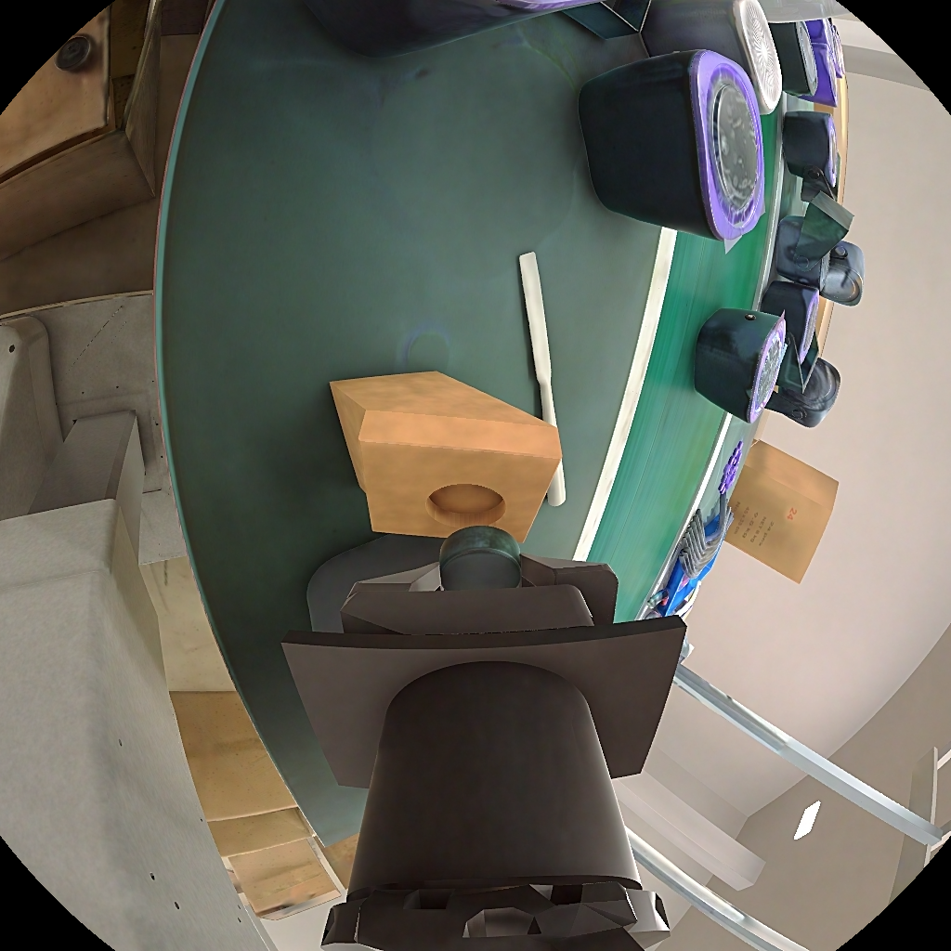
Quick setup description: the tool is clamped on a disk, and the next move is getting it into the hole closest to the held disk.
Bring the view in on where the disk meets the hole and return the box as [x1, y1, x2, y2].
[380, 400, 600, 620]
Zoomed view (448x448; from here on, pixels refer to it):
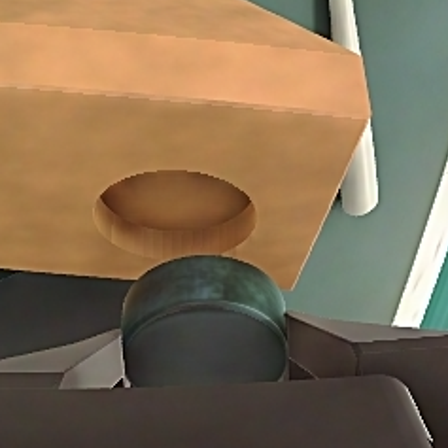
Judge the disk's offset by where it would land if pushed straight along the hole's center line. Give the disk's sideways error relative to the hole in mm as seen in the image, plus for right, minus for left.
+7.4 mm
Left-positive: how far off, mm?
-7.4 mm
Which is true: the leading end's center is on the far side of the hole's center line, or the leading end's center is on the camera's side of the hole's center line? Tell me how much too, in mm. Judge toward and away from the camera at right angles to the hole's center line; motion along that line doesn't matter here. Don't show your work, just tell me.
5.5 mm to the far side
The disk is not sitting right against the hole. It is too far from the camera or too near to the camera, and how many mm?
Too far from the camera, by 5.5 mm.
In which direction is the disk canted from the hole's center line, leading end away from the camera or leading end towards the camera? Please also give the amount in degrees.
16° away
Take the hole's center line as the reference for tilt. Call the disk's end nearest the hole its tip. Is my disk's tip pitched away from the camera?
Yes.
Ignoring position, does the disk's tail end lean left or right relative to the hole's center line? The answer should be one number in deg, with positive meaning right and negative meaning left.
1
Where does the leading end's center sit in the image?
(203,313)
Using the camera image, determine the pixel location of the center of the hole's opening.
(174,219)
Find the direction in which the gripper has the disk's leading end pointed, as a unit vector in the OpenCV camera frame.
[-0.01, -0.58, 0.81]
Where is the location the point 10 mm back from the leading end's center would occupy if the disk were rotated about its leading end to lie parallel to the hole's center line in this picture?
(203,351)
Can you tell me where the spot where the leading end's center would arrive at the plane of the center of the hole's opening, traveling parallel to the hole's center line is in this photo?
(204,231)
